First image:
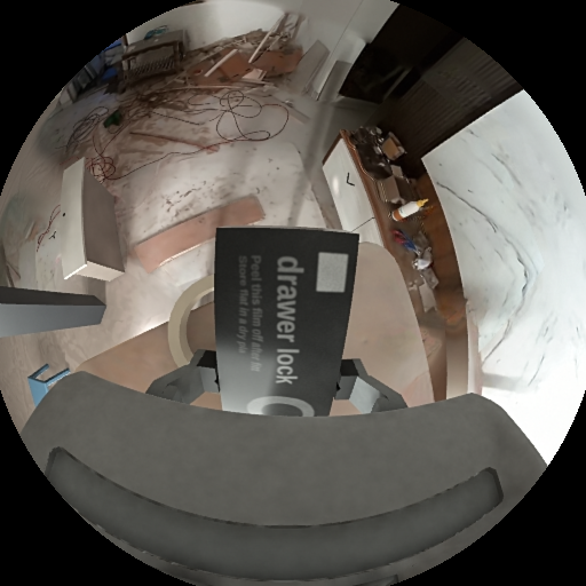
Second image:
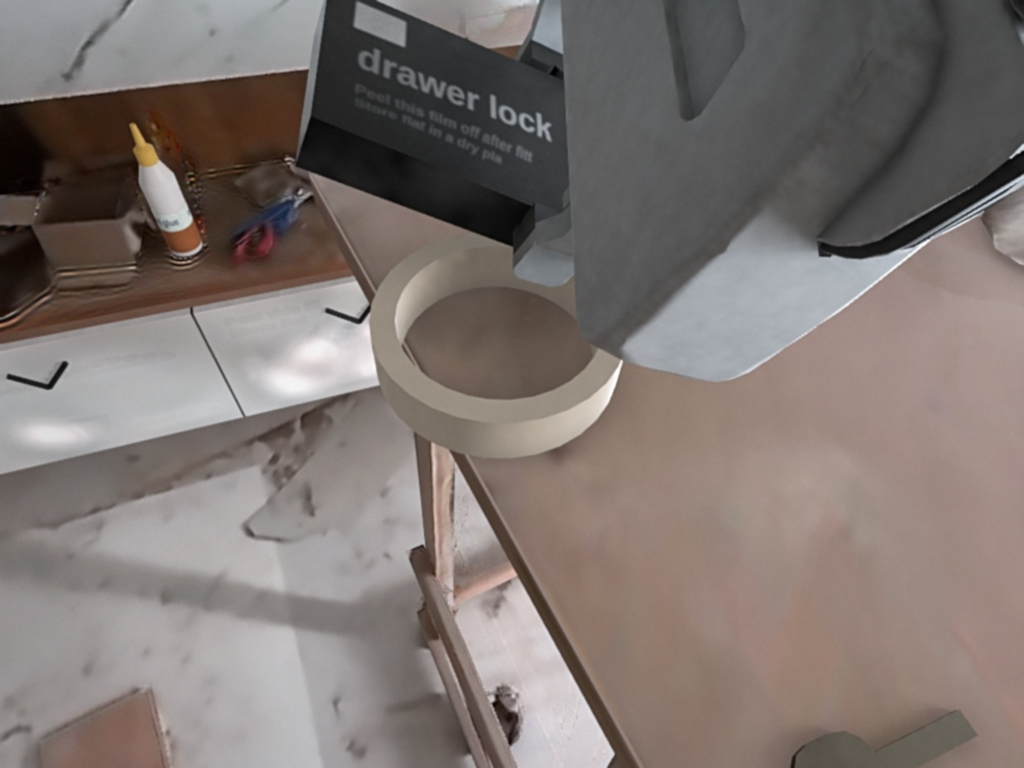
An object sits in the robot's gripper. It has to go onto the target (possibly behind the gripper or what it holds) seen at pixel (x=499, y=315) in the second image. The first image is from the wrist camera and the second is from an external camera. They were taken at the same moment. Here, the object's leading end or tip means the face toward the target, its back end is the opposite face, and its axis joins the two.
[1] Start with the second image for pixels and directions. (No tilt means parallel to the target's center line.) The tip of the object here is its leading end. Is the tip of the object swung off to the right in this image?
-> No.
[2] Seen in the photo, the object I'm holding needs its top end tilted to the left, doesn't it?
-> Yes
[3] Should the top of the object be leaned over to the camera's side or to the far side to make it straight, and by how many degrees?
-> To the far side, 9 degrees.
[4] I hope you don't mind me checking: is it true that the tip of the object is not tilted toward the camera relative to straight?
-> Yes
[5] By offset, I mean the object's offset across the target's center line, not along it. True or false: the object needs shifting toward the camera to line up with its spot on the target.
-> True
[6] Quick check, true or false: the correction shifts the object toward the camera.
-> True
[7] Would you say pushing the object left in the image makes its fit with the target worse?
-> No
